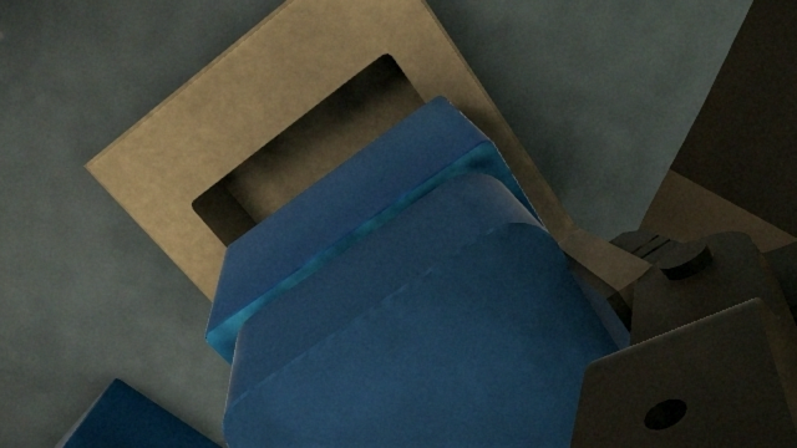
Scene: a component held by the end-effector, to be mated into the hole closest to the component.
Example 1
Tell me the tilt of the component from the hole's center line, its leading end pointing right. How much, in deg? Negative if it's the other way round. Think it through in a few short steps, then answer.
Leading end at [404, 267]
50 mm back along its center line: [450, 396]
If it were straight, that would be at [412, 381]
The difference has a component of 39.0 px right
At about 5.61 px/mm, that's 39.0 / 5.61 = 7.0 mm
Its tail end leans asin(7.0 / 50) = 8° that way, so its leading end points left
Final answer: -8
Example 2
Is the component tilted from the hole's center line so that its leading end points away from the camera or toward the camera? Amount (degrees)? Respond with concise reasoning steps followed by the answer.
If it were straight, the component would be seen about 24° from end-on
It's seen about 29° from end-on
Its tail end leans 29 - 24 = 5° away from the camera, so its leading end points toward the camera
Final answer: 5 deg toward
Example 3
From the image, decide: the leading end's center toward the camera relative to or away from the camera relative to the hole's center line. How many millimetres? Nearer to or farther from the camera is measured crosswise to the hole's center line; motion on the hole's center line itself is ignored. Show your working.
Leading end at [404, 267], hole at [362, 228]
Gap along the axis ≈ 7.6 mm
Pushed straight in, it lands at [403, 255]
Its miss has a component of 26.4 px away from the camera
Scale that way ≈ 3.5 px/mm
Offset = 26.4 / 3.5 = 7.5 mm
Final answer: 7.5 mm away
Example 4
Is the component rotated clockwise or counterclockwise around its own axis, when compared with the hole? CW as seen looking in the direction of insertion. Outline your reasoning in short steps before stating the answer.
Across its leading end, its midline runs from [305, 334] to [509, 196]
Matched to the hole, that would run from [307, 337] to [507, 193]
So it's rolled about 2° clockwise
Final answer: Clockwise
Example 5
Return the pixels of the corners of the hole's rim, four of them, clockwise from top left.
[186, 203], [387, 50], [531, 252], [341, 375]
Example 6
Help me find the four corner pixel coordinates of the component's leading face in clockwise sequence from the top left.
[222, 248], [441, 91], [565, 284], [374, 407]
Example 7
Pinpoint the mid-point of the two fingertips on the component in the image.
[446, 387]
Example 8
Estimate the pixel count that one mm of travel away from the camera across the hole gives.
3.6
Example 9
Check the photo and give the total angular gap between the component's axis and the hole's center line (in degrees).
9
